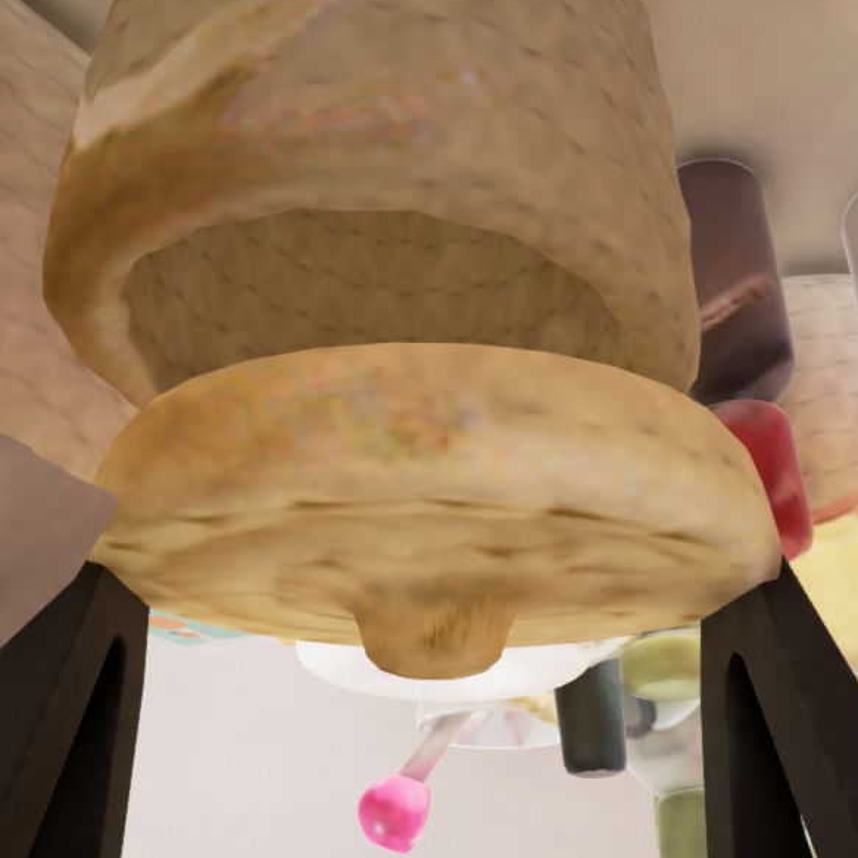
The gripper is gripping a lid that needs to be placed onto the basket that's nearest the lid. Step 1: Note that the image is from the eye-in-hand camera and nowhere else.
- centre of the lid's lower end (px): (436, 474)
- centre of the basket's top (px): (390, 377)
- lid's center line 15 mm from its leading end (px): (434, 598)
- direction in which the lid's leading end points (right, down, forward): [0.01, -0.94, 0.35]
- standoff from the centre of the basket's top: 13.7 mm
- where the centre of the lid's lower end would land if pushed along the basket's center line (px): (438, 378)
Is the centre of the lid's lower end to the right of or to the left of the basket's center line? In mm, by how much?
6.0 mm right
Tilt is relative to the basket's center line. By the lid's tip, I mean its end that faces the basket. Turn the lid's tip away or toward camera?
away
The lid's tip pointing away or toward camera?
toward
